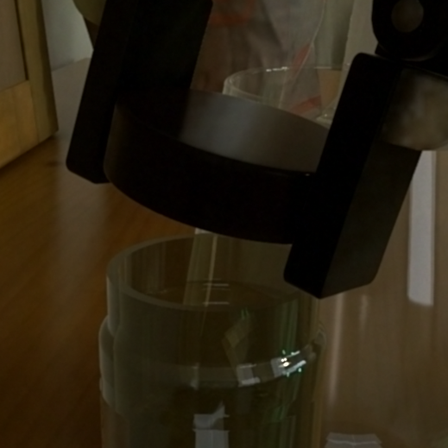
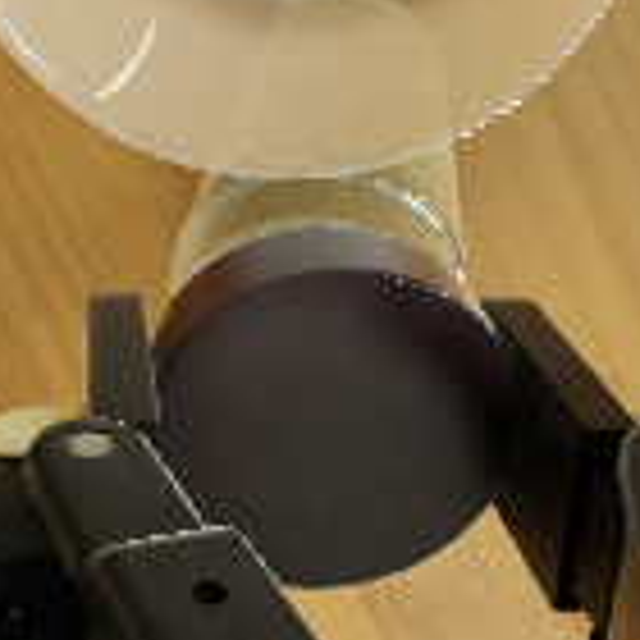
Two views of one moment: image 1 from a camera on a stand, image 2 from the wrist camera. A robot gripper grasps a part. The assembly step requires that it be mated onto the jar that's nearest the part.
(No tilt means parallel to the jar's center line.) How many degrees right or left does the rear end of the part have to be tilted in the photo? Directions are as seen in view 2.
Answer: 11° left.
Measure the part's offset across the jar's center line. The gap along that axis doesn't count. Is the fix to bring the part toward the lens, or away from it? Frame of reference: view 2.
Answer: Away from the lens, 3 mm.
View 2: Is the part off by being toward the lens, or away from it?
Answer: Toward the lens, 3 mm.
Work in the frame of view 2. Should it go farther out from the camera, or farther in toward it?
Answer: Farther out from the camera, 3 mm.
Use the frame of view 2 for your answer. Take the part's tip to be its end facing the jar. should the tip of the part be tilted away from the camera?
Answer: no
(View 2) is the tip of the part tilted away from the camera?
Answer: yes
